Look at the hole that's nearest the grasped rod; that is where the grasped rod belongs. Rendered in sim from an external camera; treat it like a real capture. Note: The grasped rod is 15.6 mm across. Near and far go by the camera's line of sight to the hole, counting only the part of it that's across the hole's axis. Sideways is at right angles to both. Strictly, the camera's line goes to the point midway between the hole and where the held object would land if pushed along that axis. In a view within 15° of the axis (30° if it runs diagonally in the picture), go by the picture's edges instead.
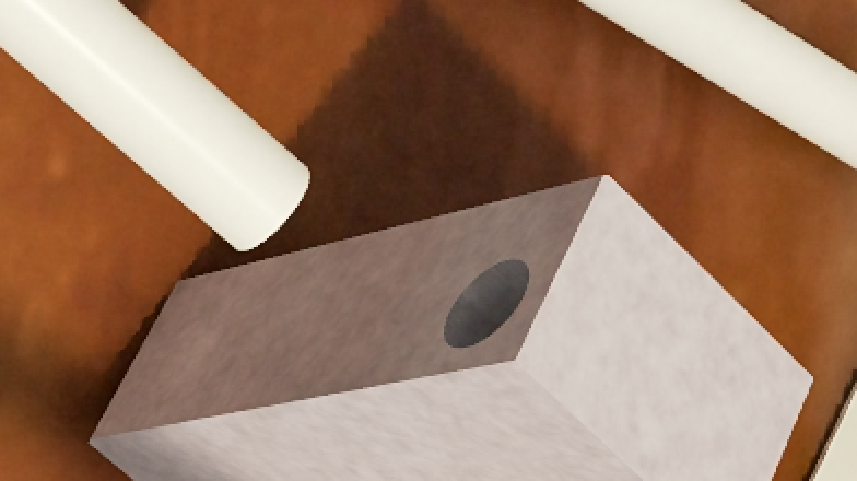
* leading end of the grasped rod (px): (273, 209)
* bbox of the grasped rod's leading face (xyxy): [235, 167, 310, 251]
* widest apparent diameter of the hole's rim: 112 px
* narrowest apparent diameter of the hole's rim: 52 px
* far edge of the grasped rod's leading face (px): (261, 197)
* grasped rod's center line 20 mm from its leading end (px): (172, 122)
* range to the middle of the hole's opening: 44.2 cm
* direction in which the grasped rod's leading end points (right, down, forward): [0.71, 0.61, 0.35]
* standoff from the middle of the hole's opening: 34.7 mm
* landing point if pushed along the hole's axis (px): (429, 352)
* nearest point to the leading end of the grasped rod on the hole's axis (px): (330, 158)

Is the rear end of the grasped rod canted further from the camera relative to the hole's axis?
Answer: yes

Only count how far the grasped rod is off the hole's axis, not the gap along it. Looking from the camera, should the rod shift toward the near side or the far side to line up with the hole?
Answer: Near side

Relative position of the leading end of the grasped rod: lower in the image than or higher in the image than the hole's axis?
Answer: lower
